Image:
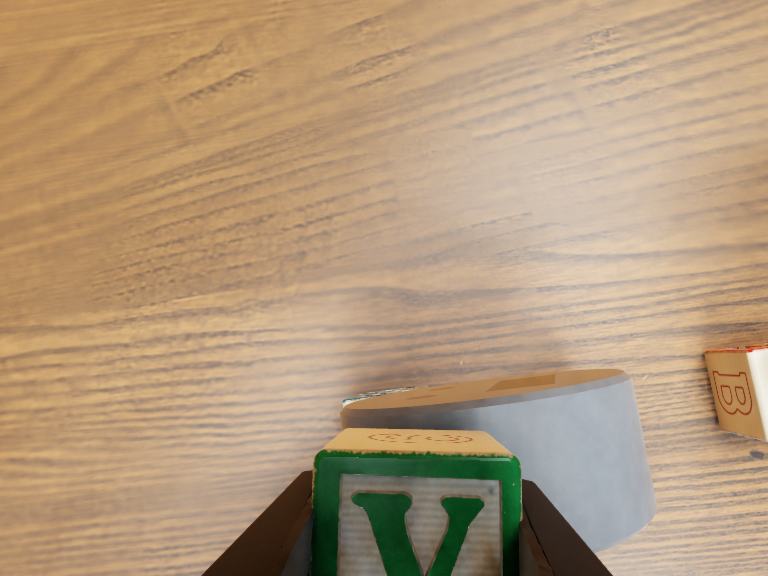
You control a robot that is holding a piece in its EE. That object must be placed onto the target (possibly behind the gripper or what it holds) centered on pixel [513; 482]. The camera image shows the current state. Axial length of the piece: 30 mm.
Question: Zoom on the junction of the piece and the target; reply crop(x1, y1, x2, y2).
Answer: crop(110, 136, 550, 576)
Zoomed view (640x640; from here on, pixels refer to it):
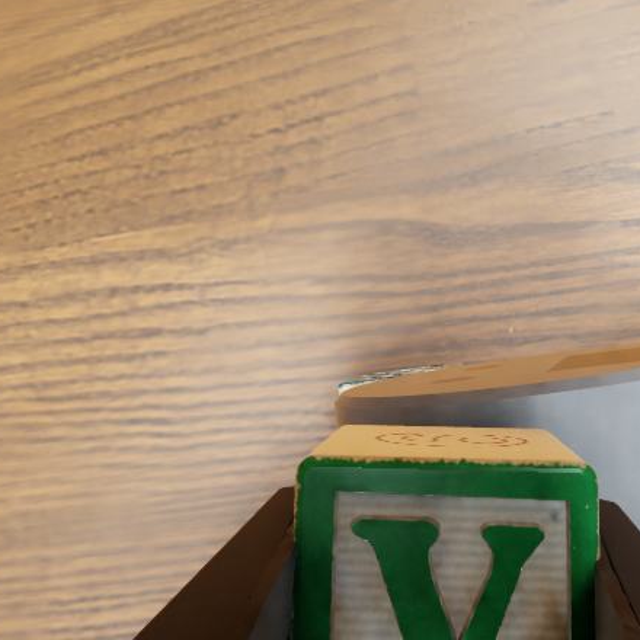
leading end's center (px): (442, 541)
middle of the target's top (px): (586, 503)
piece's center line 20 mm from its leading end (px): (443, 588)
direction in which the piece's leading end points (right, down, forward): [0.05, 0.15, 0.99]
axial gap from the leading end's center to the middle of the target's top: 4 mm
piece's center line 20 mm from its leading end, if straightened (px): (441, 592)
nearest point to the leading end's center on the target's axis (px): (592, 509)
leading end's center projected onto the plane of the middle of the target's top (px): (443, 533)
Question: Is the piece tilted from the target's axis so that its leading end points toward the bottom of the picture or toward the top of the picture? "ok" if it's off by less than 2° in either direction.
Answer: ok
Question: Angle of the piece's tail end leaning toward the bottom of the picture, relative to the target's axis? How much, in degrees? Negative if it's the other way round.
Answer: -1
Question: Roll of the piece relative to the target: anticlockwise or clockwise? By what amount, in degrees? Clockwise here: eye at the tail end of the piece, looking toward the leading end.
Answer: clockwise, 9°
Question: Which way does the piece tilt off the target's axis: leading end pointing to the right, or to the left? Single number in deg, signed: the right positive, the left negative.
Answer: -1
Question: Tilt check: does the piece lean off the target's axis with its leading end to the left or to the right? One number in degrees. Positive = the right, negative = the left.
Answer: -1
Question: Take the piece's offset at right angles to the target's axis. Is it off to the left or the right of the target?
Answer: left
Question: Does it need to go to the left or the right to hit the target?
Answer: right
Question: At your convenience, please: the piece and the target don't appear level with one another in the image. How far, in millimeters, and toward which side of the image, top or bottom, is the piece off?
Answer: Toward the bottom, 4 mm
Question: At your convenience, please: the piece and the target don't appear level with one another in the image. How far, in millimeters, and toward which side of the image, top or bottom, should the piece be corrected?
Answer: Toward the top, 4 mm
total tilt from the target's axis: 1°
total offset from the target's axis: 20 mm
